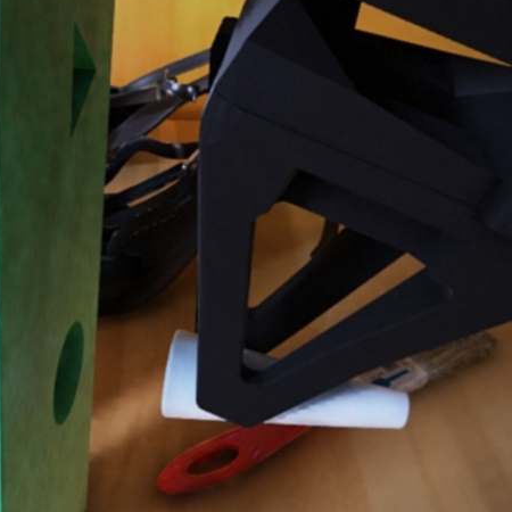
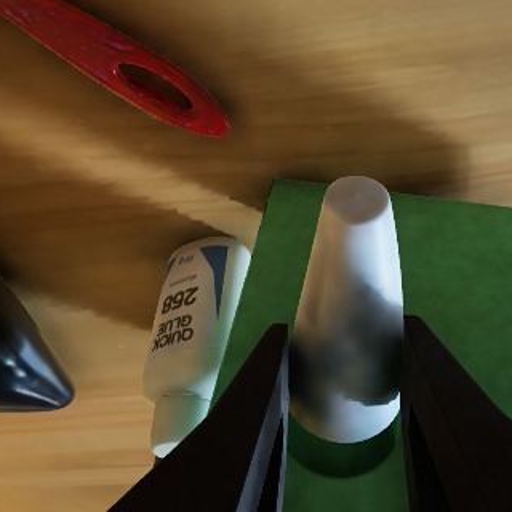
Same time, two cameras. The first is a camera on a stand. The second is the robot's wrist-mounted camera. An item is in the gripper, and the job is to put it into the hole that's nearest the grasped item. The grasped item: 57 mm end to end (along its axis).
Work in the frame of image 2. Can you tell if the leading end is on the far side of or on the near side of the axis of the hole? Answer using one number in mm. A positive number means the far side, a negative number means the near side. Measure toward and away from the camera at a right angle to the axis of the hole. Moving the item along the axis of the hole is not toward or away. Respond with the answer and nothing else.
-5.6
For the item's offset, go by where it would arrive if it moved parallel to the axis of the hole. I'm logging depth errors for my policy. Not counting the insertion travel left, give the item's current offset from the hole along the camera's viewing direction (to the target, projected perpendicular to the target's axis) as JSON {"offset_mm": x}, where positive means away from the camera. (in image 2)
{"offset_mm": -5.6}
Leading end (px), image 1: (169, 372)
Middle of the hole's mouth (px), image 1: (69, 372)
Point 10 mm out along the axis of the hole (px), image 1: (105, 379)
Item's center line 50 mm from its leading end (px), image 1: (377, 406)
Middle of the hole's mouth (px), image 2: (337, 412)
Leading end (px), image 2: (342, 385)
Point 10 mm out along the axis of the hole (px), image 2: (339, 393)
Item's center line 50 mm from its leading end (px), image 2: (355, 226)
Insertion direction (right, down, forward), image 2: [-0.01, 0.74, 0.68]
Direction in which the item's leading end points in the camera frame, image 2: [0.00, 0.73, 0.68]
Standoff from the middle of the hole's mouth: 26.4 mm
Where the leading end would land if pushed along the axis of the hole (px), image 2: (337, 438)
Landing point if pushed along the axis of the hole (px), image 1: (69, 355)
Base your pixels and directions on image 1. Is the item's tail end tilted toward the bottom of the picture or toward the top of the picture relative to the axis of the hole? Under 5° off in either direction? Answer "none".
none
